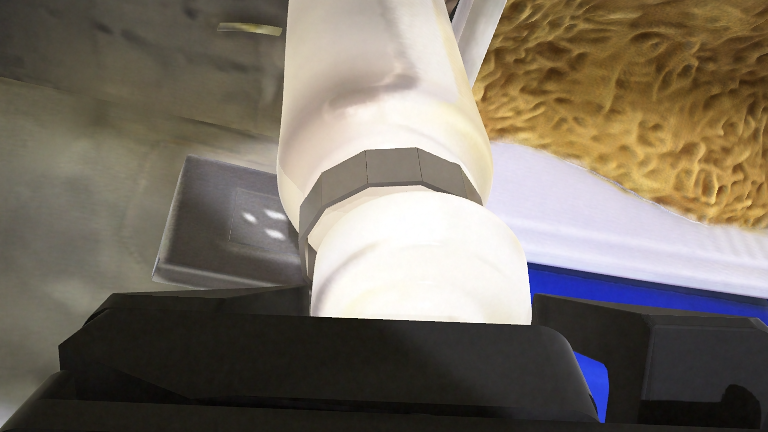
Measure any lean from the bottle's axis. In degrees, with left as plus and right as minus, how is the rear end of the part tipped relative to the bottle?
+6°

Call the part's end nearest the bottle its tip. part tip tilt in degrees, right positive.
6

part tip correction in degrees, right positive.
-6

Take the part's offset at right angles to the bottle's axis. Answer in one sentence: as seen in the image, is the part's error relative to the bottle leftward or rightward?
Its error is rightward.

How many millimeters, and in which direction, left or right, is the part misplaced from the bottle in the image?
6.1 mm, right

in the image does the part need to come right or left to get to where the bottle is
left
